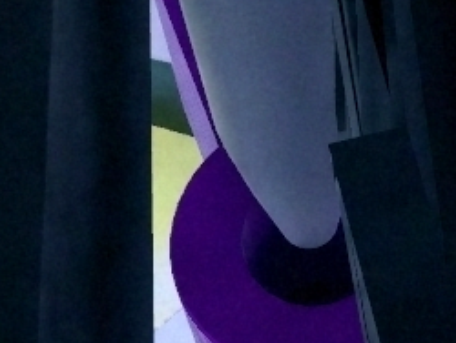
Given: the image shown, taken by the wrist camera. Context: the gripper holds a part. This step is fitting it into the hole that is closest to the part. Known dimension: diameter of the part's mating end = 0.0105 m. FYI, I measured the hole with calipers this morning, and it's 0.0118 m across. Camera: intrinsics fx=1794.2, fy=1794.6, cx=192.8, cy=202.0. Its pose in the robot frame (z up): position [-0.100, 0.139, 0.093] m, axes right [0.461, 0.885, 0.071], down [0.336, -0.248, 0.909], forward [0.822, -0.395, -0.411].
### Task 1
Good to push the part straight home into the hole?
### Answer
Yes. It's lined up and straight, so slide it straight in.
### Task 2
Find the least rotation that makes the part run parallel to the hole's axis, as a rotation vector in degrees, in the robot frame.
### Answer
[-1, -1, 0]
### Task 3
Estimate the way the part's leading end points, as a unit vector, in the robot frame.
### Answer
[0.94, -0.34, -0.03]
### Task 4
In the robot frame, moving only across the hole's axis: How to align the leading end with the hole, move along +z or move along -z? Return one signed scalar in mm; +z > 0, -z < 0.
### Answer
0.2
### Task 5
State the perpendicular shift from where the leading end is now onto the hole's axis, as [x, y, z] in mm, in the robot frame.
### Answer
[0.0, 0.1, 0.2]
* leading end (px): (309, 223)
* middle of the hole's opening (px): (312, 238)
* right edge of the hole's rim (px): (384, 227)
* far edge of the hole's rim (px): (302, 173)
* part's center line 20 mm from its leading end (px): (290, 120)
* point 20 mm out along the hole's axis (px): (296, 132)
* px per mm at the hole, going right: 12.2
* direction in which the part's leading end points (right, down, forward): [0.13, 0.37, 0.92]
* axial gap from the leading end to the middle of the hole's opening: 2.7 mm
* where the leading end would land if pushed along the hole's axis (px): (311, 236)
